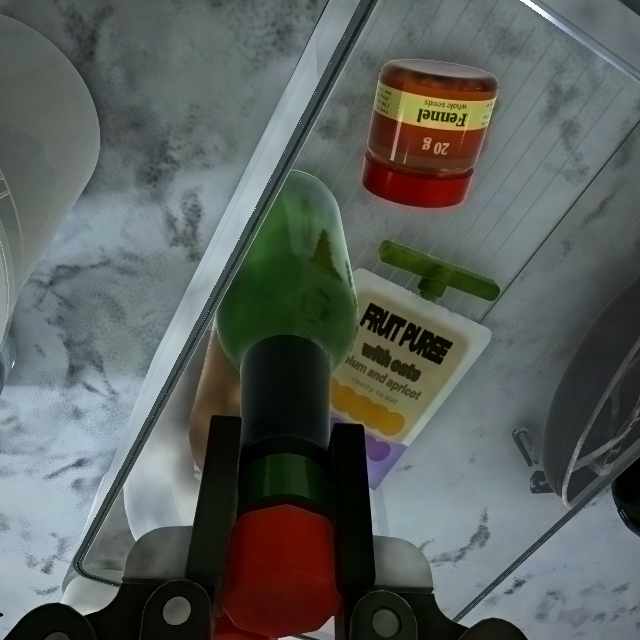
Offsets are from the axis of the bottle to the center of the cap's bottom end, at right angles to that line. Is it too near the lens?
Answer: No
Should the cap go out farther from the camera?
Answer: No
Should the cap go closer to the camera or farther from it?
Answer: Closer
